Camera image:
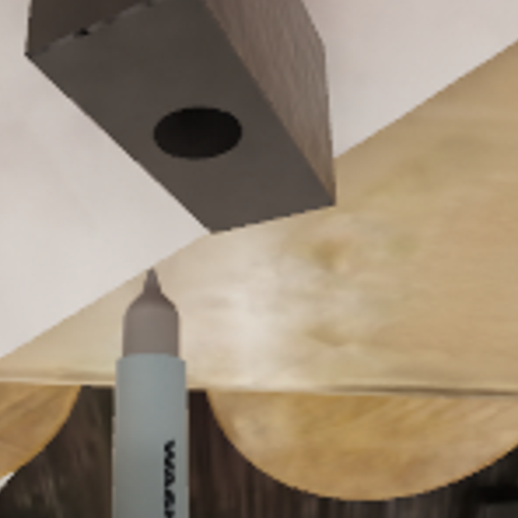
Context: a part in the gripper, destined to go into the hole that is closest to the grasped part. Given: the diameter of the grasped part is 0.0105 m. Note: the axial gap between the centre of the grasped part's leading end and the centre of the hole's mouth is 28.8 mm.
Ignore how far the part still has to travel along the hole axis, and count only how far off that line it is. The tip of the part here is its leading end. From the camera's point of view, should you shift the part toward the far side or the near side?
The far side
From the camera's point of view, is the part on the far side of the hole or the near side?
The near side
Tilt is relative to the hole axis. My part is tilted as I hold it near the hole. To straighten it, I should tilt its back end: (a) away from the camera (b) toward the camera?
b
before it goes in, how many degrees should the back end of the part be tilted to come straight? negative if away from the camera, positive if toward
+3°
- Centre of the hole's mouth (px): (197, 134)
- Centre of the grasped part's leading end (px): (152, 268)
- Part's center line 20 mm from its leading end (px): (150, 397)
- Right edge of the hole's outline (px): (242, 134)
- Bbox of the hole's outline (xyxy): [152, 106, 242, 159]
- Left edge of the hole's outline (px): (152, 135)
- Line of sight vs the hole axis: 55°
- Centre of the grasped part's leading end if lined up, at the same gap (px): (197, 286)
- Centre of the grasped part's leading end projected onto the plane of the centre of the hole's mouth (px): (155, 111)
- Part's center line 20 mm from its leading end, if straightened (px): (149, 396)
